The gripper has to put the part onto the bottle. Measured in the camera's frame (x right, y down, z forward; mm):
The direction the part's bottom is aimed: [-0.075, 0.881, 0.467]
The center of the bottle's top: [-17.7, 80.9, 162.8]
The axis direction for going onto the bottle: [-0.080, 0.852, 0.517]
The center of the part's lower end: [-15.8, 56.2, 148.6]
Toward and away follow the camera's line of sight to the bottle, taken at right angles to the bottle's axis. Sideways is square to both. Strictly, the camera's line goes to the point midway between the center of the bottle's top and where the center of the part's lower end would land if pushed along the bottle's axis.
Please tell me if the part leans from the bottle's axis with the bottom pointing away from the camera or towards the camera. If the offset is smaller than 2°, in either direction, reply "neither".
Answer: Towards
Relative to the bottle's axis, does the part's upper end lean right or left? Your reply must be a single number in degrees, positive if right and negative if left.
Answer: 0
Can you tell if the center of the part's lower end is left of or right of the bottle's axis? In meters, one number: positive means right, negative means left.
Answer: -0.0003
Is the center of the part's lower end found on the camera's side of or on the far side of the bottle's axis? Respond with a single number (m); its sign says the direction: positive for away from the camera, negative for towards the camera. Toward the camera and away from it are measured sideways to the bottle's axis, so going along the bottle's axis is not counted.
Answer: 0.0007
